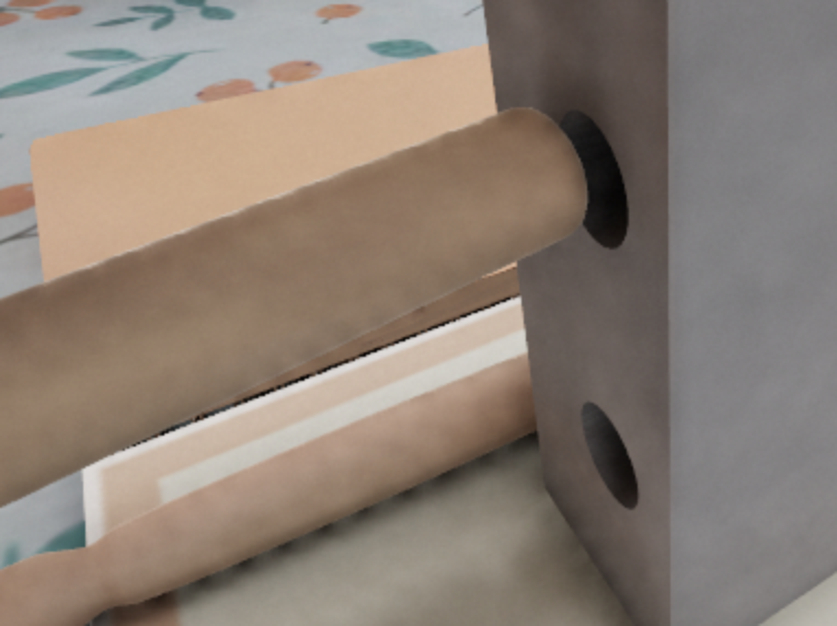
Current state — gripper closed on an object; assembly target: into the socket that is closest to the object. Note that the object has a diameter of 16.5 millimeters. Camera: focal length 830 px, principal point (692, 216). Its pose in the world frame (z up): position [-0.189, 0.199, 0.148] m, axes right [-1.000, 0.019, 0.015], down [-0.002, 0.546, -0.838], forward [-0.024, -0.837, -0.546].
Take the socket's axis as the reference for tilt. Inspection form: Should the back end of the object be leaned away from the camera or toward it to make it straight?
The back end should be leaned 2.2° away from the camera.
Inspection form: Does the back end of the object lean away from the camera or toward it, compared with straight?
The back end leans 2.2° toward the camera.
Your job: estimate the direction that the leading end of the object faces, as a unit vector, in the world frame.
[-0.78, -0.62, 0.07]
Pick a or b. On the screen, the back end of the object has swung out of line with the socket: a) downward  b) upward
a
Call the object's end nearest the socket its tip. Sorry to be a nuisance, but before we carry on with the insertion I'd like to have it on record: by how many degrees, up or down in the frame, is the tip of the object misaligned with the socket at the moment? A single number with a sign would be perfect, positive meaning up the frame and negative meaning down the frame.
+6.0°
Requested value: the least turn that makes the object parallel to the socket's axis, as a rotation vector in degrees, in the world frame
[2, -3, -5]
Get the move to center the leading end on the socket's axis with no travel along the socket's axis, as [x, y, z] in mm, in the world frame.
[-1.4, 2.1, -2.1]
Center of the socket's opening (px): (591, 180)
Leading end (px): (568, 161)
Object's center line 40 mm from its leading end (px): (221, 308)
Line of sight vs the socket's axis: 67.1°
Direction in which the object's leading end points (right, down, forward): [0.77, -0.39, 0.50]
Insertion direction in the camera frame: [0.82, -0.30, 0.48]
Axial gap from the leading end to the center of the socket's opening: 1.7 mm
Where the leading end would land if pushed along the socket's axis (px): (580, 157)
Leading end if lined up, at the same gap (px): (578, 184)
